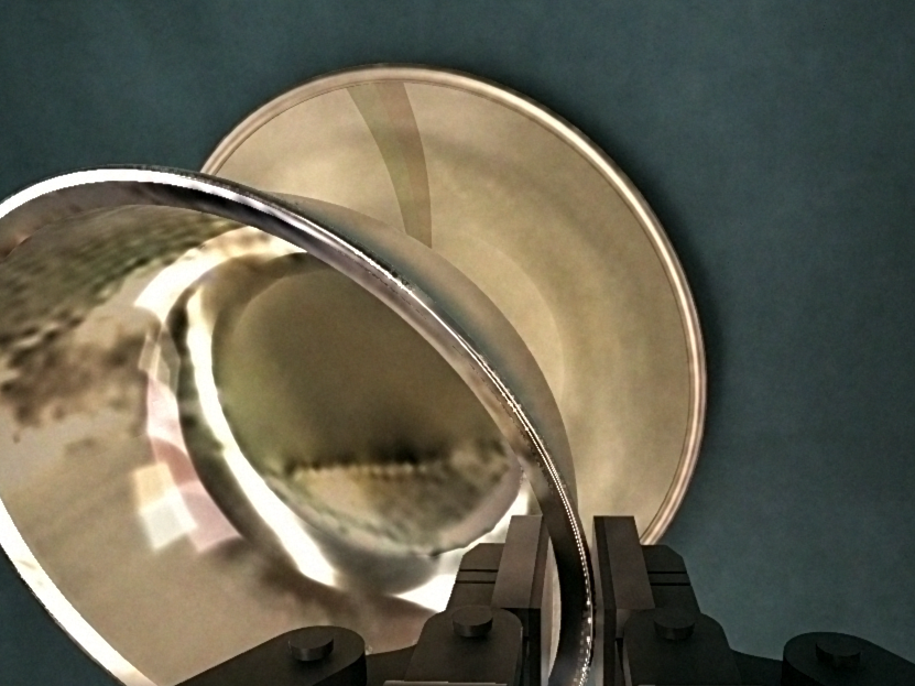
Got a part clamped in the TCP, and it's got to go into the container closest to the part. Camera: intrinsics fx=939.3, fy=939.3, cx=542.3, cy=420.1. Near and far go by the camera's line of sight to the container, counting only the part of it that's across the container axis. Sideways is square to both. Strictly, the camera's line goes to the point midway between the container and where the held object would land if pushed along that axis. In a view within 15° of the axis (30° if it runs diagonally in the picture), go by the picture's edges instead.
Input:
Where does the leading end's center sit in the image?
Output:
[364, 415]
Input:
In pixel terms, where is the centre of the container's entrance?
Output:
[410, 378]
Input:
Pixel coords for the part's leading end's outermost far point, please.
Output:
[260, 485]
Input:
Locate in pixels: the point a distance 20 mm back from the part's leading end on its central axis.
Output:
[312, 465]
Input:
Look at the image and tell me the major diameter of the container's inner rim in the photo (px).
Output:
567
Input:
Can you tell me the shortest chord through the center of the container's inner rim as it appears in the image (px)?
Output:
485
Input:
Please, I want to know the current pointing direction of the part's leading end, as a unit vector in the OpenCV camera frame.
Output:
[0.34, -0.49, 0.80]
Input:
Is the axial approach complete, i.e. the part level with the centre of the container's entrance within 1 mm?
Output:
No
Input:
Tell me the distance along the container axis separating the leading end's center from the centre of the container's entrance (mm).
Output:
23
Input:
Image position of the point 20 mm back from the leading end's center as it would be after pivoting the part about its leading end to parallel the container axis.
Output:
[315, 450]
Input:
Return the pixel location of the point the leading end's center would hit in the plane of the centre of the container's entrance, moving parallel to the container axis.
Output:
[409, 382]
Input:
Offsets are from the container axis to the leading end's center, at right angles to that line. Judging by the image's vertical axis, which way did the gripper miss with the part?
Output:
Down
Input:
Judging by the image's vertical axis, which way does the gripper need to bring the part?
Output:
Up
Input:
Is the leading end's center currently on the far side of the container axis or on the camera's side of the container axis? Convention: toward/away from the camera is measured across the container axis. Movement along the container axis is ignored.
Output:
Far side
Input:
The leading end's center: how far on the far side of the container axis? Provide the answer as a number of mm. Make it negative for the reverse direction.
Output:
1
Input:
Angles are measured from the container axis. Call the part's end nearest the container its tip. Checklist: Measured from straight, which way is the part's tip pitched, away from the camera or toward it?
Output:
The tip is pitched 9° toward the camera.
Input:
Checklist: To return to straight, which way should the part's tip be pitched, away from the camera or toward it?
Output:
The tip should be pitched 9° away from the camera.
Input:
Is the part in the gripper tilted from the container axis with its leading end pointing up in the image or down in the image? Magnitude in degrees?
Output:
6° up
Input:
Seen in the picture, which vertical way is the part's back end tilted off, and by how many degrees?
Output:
Down, 6°
